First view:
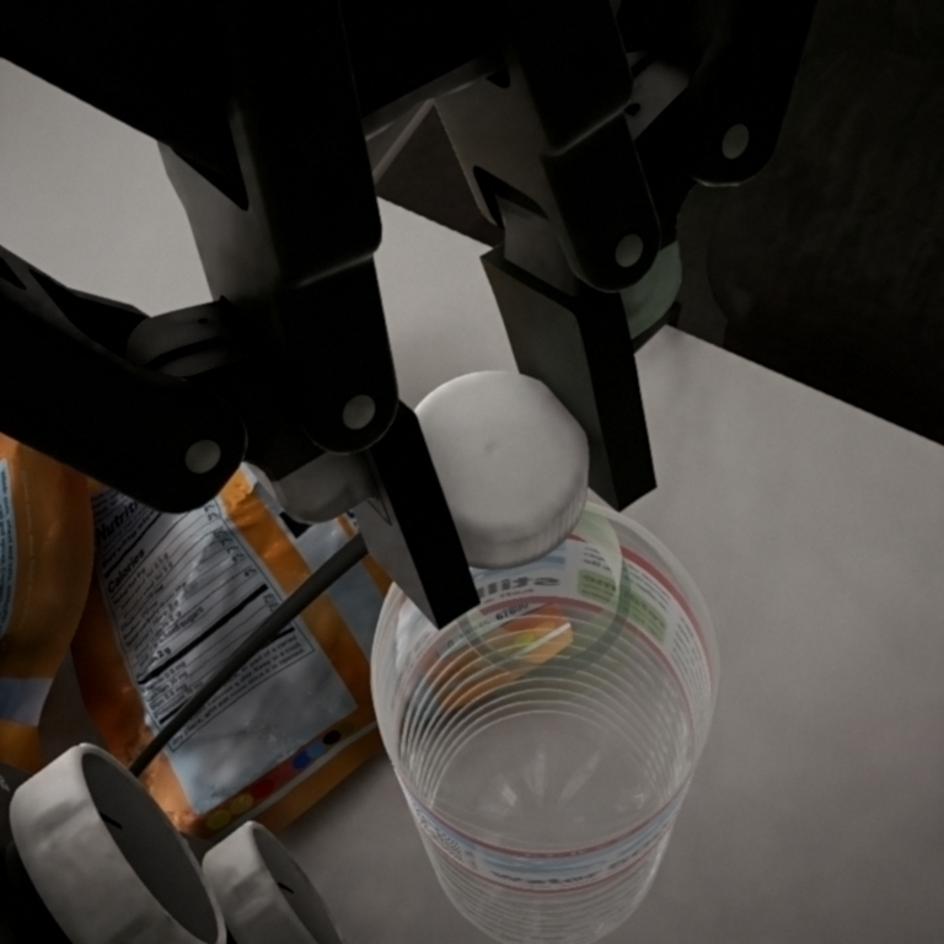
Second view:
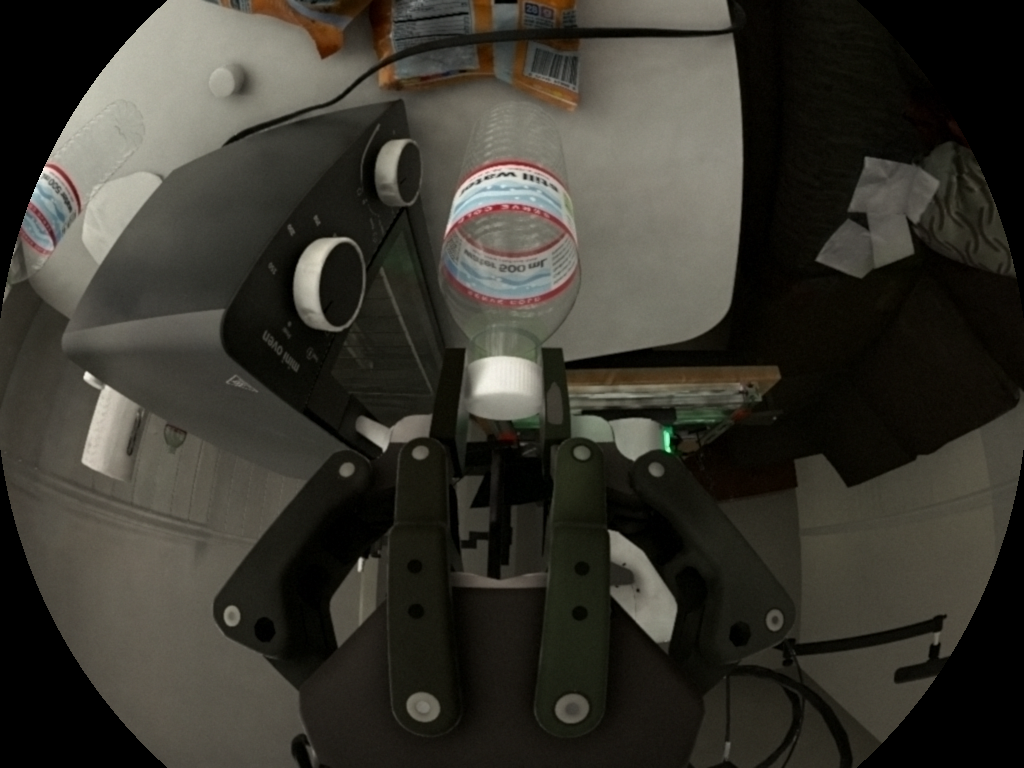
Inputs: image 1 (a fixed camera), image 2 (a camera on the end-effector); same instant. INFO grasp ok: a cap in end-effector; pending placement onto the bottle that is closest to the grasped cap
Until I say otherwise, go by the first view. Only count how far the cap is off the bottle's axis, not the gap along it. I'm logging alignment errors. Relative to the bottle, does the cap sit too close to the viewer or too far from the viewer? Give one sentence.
It sits too far from the viewer.

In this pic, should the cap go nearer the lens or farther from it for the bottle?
Nearer

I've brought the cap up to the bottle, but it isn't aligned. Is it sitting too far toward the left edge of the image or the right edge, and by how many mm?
The left edge, 5.8 mm

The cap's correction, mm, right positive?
5.8 mm

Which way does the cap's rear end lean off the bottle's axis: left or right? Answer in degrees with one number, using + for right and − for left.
+1.7
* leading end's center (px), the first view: (494, 484)
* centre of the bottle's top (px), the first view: (540, 588)
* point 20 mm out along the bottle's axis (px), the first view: (538, 534)
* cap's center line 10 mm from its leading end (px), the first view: (493, 452)
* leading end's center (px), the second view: (504, 376)
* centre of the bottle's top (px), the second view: (505, 349)
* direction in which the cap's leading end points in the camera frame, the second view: [0.01, -0.91, 0.41]
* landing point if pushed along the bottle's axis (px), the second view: (506, 333)
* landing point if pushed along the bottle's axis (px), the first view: (499, 533)
